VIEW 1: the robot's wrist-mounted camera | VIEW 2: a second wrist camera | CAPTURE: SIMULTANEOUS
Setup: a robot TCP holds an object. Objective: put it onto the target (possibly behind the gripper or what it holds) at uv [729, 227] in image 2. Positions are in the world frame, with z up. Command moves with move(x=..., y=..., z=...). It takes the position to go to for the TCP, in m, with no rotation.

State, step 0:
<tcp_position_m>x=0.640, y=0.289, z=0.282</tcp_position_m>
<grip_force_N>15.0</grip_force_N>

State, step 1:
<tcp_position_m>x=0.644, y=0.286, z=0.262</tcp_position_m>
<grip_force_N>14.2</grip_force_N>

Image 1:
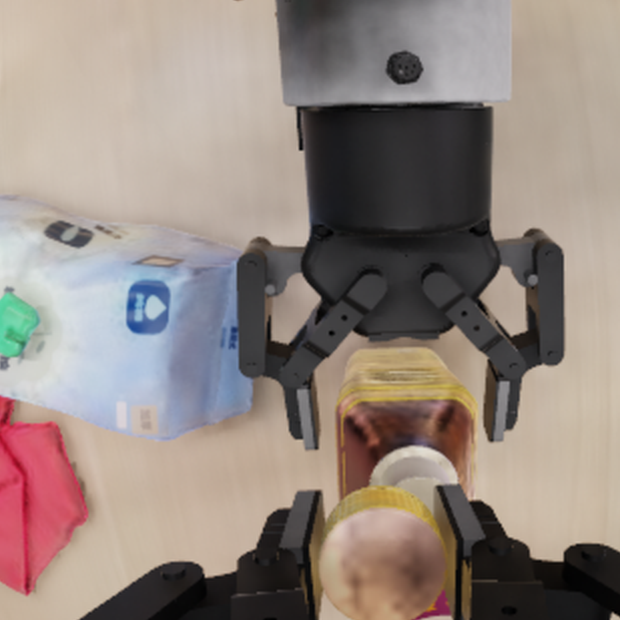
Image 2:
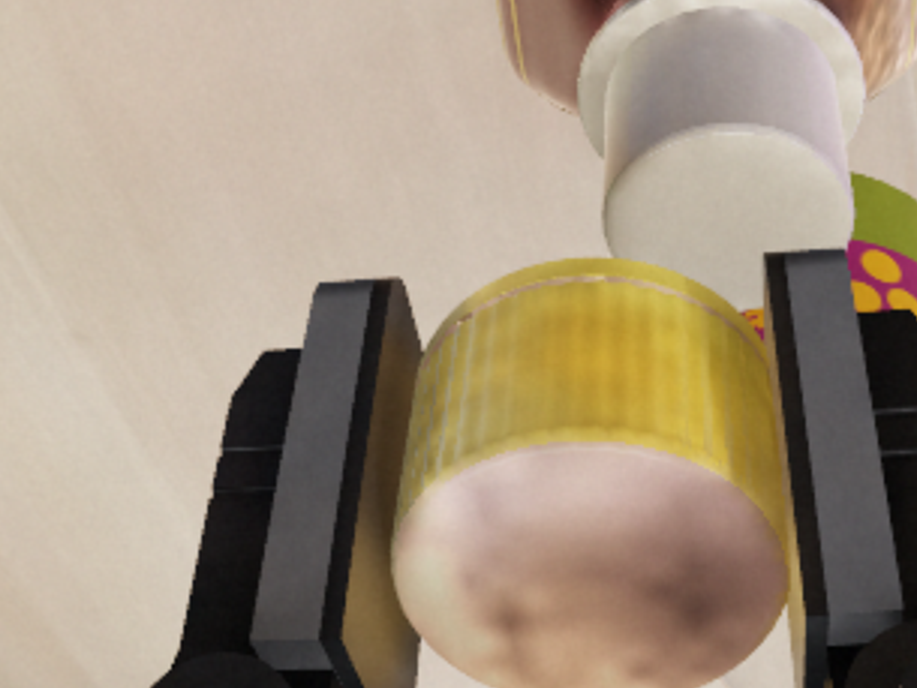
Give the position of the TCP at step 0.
x=0.640, y=0.289, z=0.282

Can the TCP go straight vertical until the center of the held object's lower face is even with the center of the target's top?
move(x=0.644, y=0.286, z=0.237)

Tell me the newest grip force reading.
14.2 N
